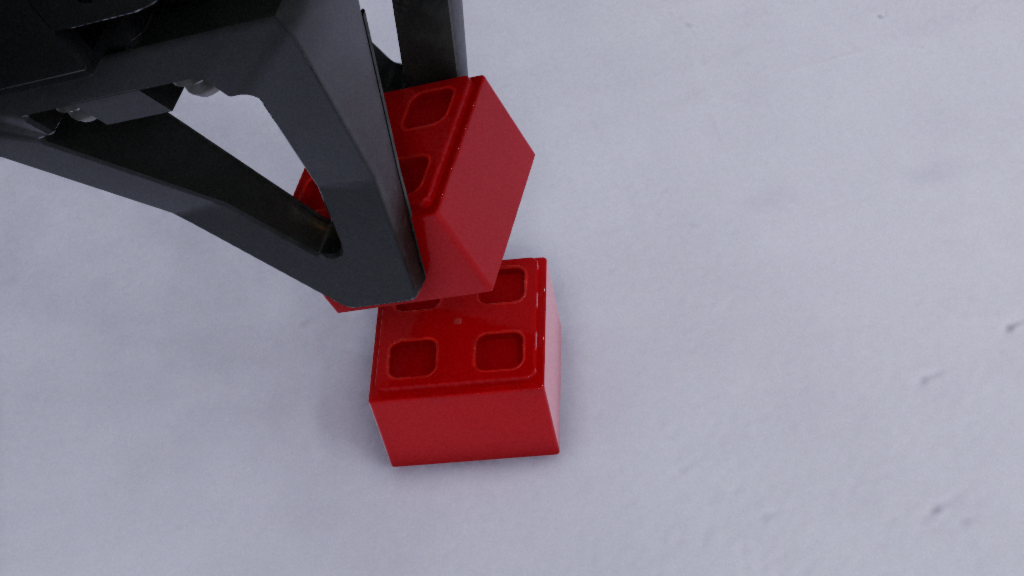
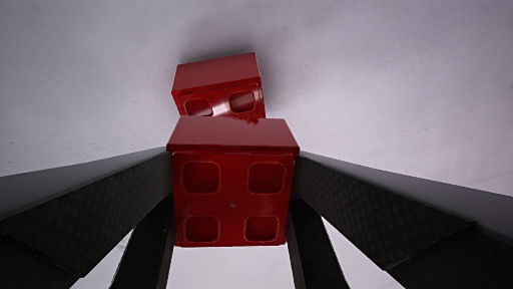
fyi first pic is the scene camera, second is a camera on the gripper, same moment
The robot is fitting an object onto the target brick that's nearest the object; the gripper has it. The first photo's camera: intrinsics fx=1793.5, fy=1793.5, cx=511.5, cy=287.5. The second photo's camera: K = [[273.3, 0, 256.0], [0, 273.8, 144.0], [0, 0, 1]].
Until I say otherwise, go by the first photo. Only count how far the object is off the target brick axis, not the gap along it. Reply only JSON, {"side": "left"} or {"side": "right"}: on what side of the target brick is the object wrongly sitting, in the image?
{"side": "right"}
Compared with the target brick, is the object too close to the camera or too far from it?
Too far
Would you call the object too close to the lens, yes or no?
No
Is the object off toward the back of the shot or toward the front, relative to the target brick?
Toward the back
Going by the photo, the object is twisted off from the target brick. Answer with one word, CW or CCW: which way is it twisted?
CW
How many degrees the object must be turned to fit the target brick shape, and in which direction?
13° counterclockwise
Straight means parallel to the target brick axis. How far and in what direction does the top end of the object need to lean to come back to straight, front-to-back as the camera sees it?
6° toward the camera
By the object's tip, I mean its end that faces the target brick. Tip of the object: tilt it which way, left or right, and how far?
16° to the left
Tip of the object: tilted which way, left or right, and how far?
16° to the right
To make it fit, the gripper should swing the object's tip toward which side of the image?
Left
